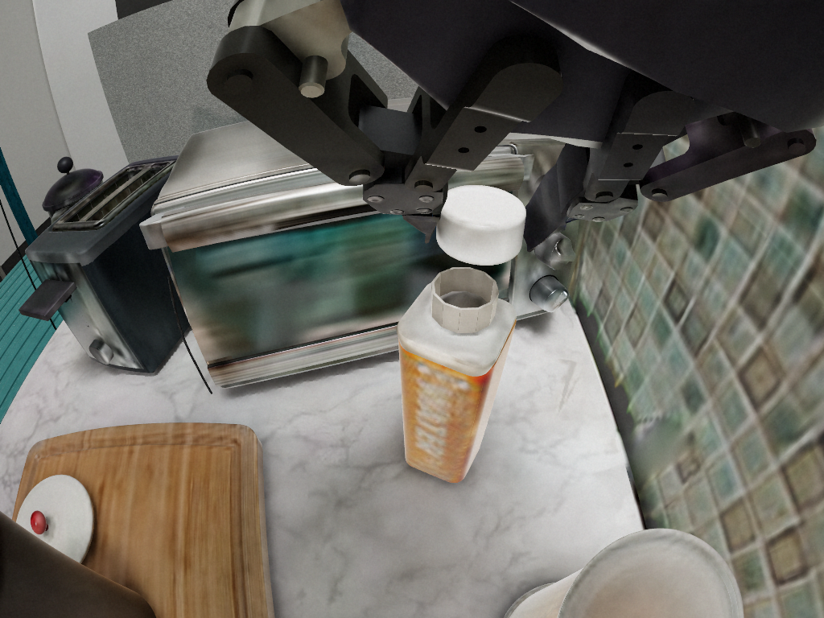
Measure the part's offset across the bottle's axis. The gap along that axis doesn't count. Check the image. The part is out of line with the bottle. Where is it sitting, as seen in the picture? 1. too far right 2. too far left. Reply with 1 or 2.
1
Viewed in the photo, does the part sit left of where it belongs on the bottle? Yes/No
No
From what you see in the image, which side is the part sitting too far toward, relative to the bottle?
The right
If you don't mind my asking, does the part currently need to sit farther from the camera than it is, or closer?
farther
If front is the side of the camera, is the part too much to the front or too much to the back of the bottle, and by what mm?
Too much to the front, 1.9 mm.
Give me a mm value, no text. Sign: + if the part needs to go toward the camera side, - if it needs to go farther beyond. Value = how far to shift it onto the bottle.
-1.9
